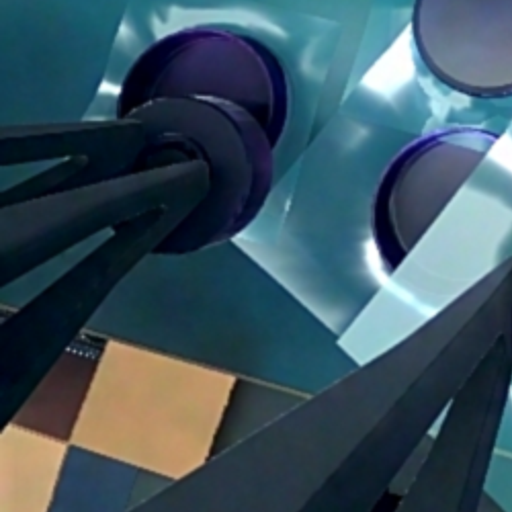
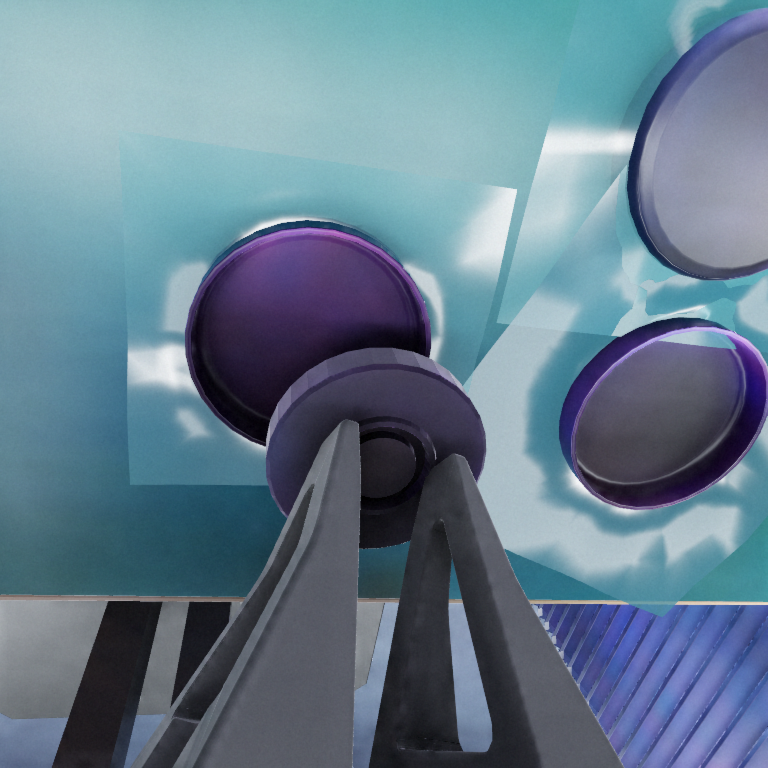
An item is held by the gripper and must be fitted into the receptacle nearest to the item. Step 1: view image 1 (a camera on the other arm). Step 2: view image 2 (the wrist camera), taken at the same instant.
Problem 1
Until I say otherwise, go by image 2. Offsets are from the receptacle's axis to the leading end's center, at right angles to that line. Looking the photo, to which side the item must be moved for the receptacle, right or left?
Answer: Left

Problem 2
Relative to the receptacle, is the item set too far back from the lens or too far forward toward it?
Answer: Too far back from the lens, 25.3 mm.

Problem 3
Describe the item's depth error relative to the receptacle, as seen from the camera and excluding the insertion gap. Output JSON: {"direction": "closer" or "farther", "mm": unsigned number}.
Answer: {"direction": "farther", "mm": 25.3}
